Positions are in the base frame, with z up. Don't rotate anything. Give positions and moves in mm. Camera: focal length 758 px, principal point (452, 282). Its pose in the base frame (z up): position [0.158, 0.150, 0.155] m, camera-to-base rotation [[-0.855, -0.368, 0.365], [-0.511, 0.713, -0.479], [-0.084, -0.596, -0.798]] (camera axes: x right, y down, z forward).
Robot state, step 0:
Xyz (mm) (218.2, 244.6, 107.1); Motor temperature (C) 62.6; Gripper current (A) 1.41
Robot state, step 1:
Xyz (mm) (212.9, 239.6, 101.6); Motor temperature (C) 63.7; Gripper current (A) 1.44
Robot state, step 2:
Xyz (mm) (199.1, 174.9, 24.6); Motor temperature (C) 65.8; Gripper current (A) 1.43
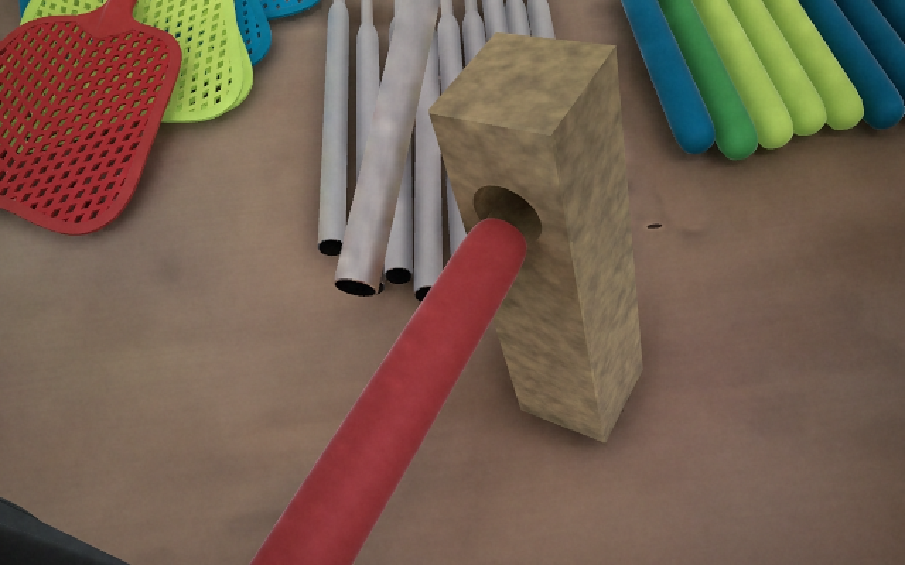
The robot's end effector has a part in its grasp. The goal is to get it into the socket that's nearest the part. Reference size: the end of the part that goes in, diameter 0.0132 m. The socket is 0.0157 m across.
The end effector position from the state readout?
(199.1, 174.9, 24.6)
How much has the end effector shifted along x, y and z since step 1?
(-13.8, -64.7, -77.0)
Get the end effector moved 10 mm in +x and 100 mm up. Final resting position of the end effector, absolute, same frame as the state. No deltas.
(209.1, 174.9, 124.6)
